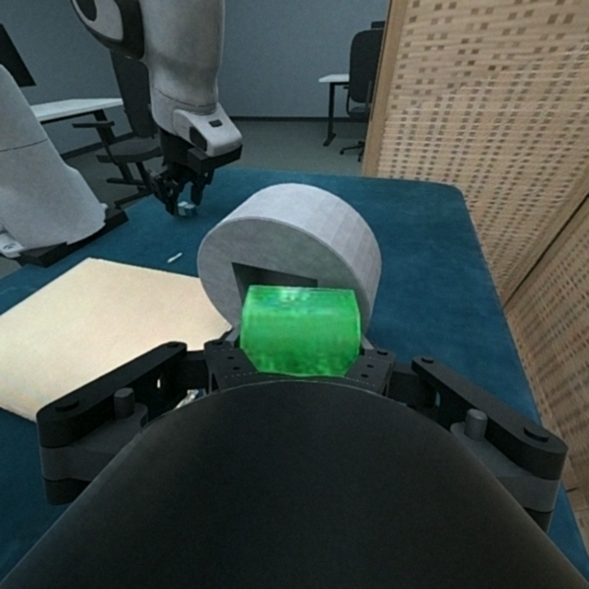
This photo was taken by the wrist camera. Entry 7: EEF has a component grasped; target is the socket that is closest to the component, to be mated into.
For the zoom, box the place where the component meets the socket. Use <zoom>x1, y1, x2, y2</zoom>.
<zoom>200, 150, 470, 420</zoom>
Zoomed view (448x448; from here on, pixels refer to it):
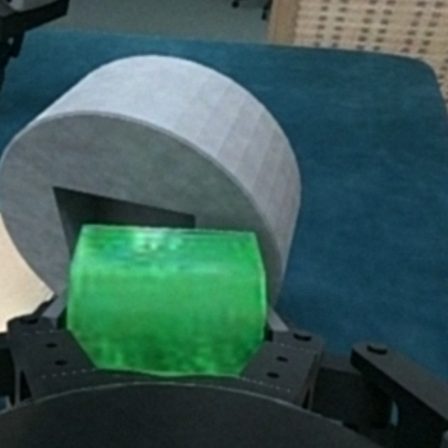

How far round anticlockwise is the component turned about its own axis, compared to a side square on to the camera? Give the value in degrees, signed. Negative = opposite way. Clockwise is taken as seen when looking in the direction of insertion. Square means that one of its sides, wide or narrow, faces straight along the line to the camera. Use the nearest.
-1

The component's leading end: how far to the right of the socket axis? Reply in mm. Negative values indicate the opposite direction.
21

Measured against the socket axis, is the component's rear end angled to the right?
Yes

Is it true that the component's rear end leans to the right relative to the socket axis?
Yes

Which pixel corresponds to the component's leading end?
[164, 289]

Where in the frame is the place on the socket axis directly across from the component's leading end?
[111, 278]

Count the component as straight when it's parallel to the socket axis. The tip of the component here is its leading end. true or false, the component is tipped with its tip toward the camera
false

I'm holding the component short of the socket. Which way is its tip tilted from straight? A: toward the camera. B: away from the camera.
B

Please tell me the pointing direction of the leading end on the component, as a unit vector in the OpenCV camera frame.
[0.03, -0.59, 0.81]

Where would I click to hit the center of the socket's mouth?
[126, 254]

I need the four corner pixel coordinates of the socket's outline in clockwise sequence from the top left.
[51, 185], [195, 215], [193, 315], [76, 282]

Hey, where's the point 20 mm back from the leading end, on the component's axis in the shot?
[163, 326]

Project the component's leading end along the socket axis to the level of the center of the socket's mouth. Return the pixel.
[177, 262]

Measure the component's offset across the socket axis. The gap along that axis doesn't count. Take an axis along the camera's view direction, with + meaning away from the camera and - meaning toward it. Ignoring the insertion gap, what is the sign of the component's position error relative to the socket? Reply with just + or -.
-

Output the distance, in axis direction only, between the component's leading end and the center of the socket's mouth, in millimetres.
16 mm

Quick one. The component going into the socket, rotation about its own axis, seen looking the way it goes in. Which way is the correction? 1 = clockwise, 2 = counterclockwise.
2

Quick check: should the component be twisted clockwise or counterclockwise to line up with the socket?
counterclockwise
